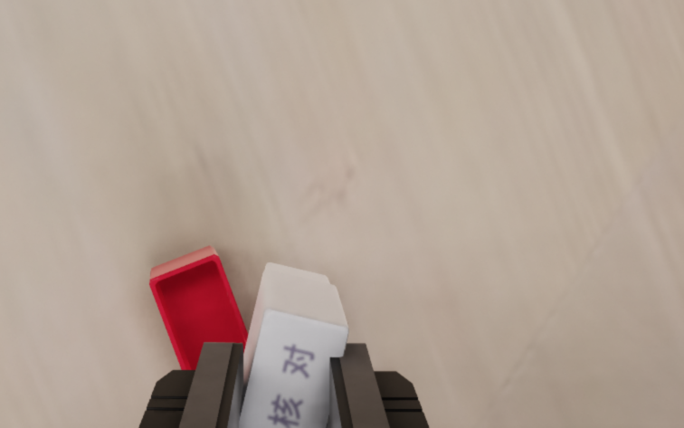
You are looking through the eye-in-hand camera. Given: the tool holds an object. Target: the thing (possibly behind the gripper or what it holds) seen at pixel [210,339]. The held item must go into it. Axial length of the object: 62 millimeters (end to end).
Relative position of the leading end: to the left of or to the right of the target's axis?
Right
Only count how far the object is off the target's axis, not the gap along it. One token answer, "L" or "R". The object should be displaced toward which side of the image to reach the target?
L
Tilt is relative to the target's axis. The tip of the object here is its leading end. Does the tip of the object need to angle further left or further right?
Further left
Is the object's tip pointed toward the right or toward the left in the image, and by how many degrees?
Toward the right, 7°
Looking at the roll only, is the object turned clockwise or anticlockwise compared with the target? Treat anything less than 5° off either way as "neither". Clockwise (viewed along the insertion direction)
Clockwise
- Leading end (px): [280, 340]
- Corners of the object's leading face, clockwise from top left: [266, 261], [328, 276], [294, 419], [232, 405]
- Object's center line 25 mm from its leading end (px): [281, 365]
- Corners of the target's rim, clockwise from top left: [152, 282], [215, 258], [267, 395], [205, 421]
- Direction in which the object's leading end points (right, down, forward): [-0.01, 0.03, 1.00]
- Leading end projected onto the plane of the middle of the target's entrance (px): [278, 336]
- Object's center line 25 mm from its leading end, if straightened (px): [296, 365]
